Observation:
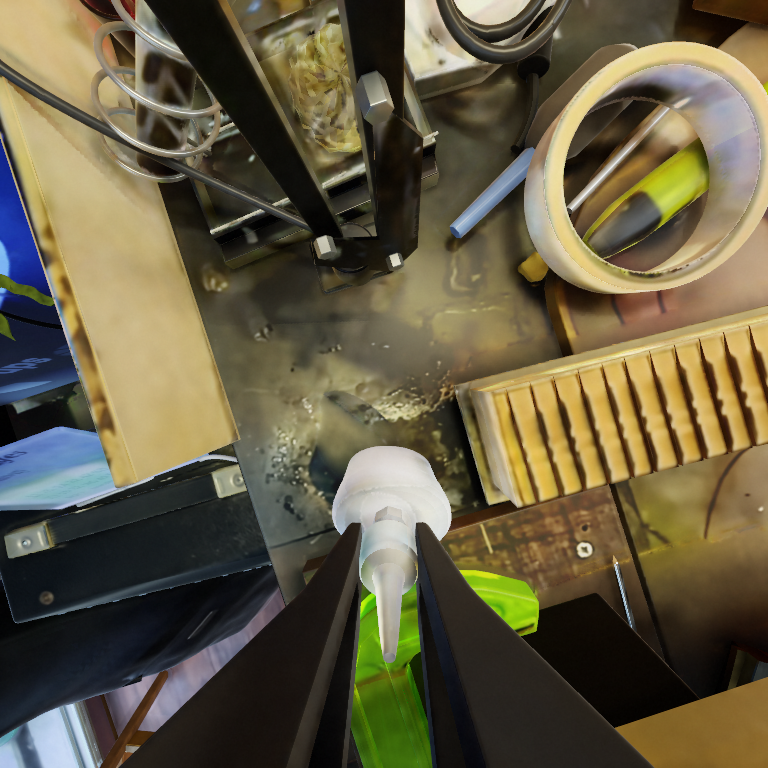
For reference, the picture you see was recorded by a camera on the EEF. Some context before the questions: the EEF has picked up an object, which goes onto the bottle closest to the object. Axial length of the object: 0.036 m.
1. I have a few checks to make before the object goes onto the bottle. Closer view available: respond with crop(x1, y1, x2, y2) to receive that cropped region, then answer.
crop(250, 480, 490, 720)
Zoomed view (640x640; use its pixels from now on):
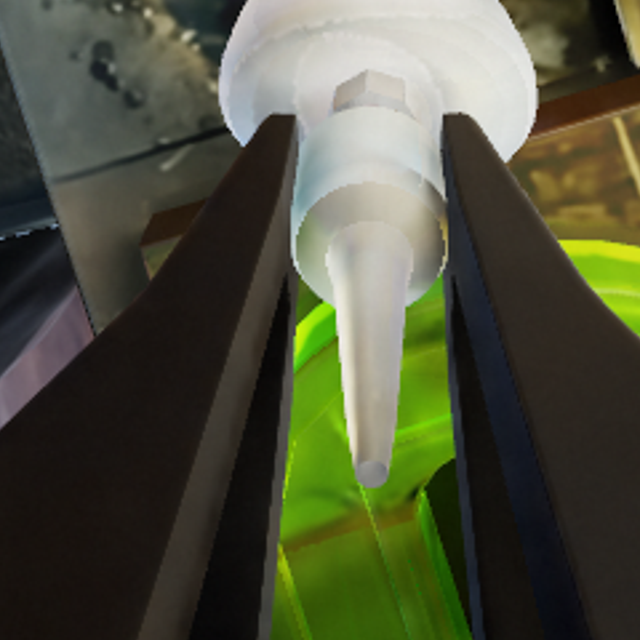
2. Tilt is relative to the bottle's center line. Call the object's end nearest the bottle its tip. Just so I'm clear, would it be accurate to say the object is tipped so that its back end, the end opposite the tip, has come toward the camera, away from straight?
No
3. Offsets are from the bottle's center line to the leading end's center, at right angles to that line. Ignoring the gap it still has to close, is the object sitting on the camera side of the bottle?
Yes
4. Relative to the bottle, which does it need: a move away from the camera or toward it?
away
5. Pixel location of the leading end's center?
(369, 175)
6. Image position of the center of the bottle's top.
(373, 140)
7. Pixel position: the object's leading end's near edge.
(369, 106)
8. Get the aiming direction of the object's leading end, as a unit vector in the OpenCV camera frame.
[0.01, -0.19, 0.98]
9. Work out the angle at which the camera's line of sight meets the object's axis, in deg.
34.4°
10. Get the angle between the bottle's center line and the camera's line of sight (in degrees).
22.8°
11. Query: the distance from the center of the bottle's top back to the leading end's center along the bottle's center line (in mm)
16 mm
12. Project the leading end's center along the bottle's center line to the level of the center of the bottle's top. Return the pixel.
(369, 119)
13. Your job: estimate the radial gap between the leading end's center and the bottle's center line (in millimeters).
3 mm
